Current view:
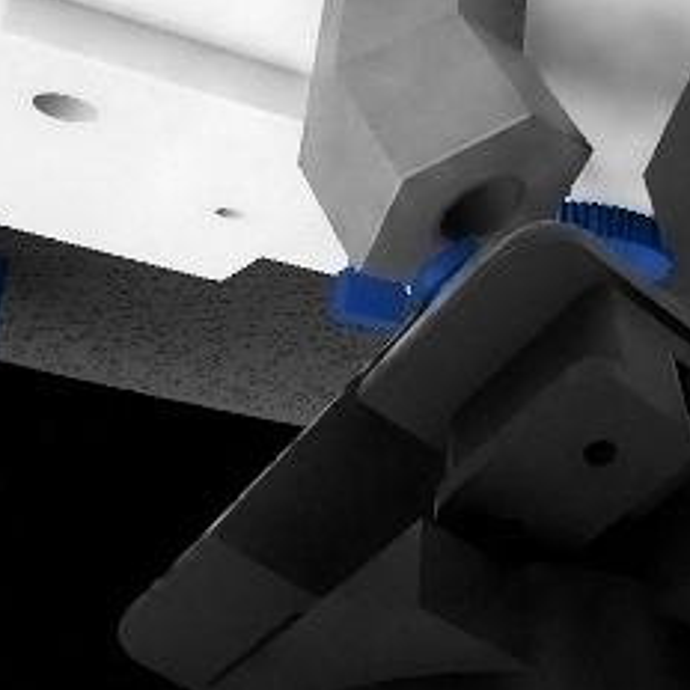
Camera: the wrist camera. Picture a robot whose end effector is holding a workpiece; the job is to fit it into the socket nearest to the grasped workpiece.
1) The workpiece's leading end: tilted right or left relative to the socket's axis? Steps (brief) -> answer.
Leading end at (442, 262)
10 mm back along its center line: (479, 308)
If it were straight, that would be at (470, 309)
The difference has a component of 8.4 px right
At about 6.06 px/mm, that's 8.4 / 6.06 = 1.4 mm
Its back end leans asin(1.4 / 10) = 8° that way, so its leading end points left
Final answer: Left
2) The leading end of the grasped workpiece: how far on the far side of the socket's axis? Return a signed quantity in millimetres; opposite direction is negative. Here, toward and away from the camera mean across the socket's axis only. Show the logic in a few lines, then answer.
Leading end at (442, 262), socket at (478, 211)
Gap along the axis ≈ 7.1 mm
Pushed straight in, it lands at (423, 231)
Its miss has a component of 12.7 px toward the camera
Scale that way ≈ 2.8 px/mm
Offset = 12.7 / 2.8 = 4.5 mm
Final answer: -4.5
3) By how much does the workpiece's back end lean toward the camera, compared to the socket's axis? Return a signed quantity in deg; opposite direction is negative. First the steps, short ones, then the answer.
If it were straight, the workpiece would be seen about 63° from end-on
It's seen about 78° from end-on
Its back end leans 78 - 63 = 15° away from the camera, so its leading end points toward the camera
Final answer: -15
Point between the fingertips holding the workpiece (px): (480, 279)
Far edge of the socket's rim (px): (488, 229)
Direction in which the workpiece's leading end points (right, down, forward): [-0.62, -0.73, 0.28]
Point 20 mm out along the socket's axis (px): (535, 300)
